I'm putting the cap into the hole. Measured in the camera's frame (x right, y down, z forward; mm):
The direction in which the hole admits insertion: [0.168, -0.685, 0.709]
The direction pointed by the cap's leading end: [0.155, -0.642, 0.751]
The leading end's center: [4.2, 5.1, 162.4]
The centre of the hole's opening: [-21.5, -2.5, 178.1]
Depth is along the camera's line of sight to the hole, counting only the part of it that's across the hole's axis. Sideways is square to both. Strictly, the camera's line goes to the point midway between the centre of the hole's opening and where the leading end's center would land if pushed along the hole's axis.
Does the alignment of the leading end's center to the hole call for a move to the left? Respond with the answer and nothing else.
Yes

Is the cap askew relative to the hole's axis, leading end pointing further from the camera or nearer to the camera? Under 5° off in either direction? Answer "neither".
neither

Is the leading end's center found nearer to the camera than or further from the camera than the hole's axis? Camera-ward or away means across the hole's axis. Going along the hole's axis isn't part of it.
Nearer
